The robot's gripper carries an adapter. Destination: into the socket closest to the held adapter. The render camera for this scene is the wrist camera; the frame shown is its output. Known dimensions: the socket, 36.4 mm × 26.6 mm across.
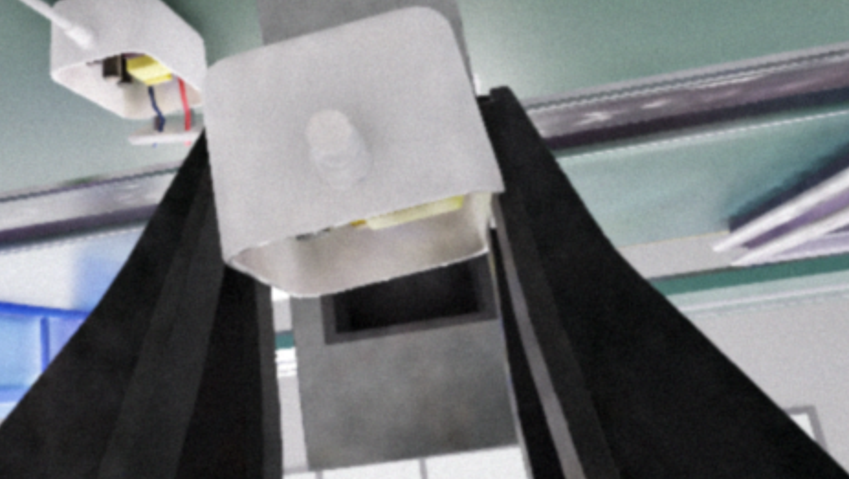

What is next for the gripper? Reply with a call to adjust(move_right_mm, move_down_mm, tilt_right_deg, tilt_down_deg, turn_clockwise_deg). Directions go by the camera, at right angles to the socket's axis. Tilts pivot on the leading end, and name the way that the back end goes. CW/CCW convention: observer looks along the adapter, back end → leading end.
adjust(0.9, 2.2, 0, -1, 5)

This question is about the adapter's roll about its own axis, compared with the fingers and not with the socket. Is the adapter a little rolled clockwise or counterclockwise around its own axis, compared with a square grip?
Counterclockwise
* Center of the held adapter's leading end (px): [379, 213]
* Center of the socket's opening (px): [401, 268]
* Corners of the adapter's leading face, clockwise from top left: [291, 171], [439, 132], [474, 258], [317, 297]
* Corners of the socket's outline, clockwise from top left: [322, 228], [465, 204], [485, 311], [336, 334]
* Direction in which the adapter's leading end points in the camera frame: [0.14, 0.26, 0.96]

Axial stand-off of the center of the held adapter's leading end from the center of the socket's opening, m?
Hard to tell from nearly end-on: probably 0.0350 to 0.0540 m. A side view would help.
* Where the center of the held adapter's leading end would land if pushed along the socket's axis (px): [398, 259]
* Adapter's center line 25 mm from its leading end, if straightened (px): [362, 172]
